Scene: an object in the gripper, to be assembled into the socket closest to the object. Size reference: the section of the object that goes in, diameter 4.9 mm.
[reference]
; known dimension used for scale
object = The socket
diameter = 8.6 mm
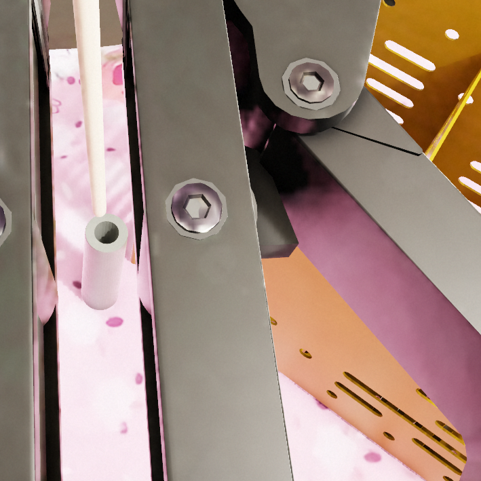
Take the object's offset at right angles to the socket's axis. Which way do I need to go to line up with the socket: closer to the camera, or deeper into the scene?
Deeper into the scene.

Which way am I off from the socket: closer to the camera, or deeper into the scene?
Closer to the camera.

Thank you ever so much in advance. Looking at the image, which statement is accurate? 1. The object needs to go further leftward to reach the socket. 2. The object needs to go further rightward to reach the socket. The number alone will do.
2

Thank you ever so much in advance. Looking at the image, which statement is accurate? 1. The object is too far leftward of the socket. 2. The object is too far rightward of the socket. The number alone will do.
1

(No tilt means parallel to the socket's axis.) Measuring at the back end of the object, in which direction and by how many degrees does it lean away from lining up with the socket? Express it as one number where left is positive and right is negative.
+4°
